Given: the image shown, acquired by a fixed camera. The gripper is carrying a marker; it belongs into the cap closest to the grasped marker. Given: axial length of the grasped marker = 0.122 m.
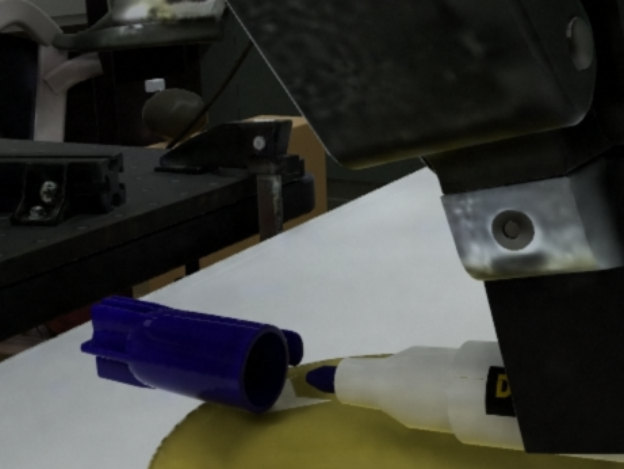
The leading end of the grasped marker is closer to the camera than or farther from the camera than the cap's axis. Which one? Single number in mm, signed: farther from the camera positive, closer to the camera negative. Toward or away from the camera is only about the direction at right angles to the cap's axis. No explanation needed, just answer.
-5.9
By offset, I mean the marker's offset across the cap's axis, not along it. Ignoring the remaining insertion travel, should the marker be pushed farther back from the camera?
Yes.
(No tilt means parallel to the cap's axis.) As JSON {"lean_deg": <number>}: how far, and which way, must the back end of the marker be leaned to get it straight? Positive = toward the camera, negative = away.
{"lean_deg": -3}
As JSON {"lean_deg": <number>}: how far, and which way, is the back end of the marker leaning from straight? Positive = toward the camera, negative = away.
{"lean_deg": 3}
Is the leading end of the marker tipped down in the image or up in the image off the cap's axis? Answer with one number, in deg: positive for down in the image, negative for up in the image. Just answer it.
+6
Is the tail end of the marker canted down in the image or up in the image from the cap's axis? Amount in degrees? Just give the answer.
up, 6 degrees
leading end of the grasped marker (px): [306, 377]
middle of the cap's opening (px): [265, 369]
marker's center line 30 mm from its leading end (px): [479, 392]
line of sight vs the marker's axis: 57 degrees
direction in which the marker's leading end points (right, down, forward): [-0.79, 0.00, 0.61]
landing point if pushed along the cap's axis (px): [247, 364]
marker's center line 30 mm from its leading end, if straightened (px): [480, 414]
